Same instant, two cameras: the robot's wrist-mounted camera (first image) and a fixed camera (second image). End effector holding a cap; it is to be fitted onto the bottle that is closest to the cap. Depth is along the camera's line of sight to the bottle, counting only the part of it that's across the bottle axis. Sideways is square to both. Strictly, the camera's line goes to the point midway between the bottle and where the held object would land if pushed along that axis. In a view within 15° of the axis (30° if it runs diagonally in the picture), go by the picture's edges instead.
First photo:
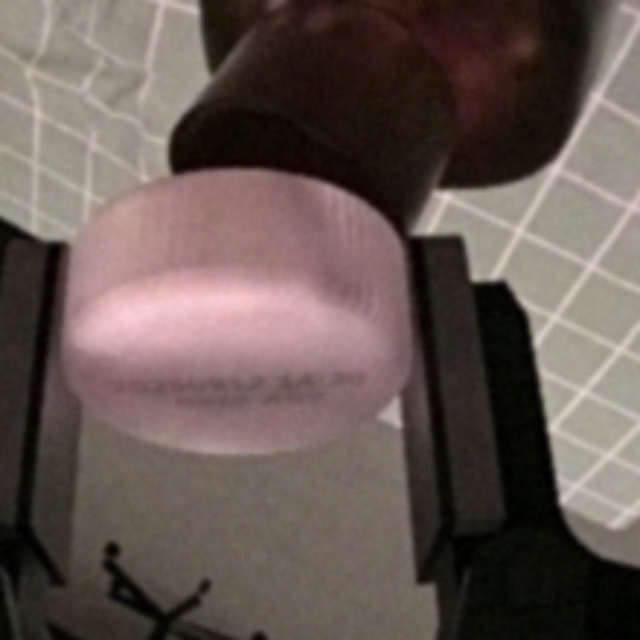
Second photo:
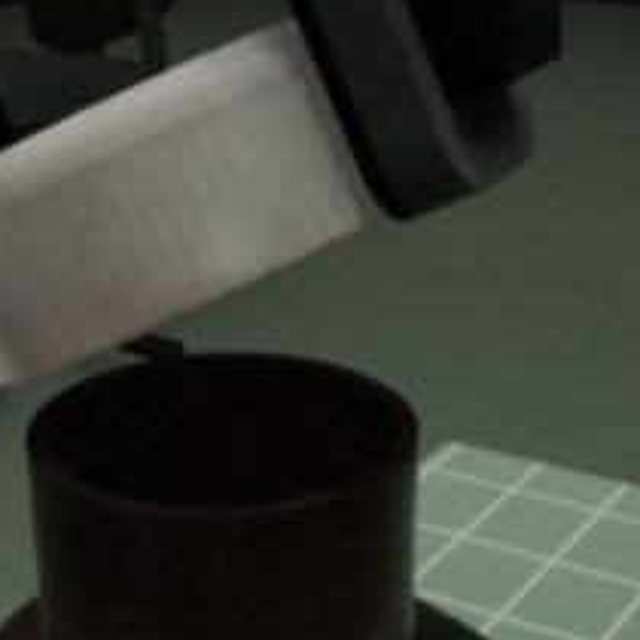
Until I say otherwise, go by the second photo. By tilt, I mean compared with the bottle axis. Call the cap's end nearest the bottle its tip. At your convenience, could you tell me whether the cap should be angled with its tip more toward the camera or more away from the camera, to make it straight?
Away
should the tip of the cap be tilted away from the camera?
yes
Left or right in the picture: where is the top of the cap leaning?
Left
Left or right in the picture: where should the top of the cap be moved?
Right
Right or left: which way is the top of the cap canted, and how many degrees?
Left, 23 degrees
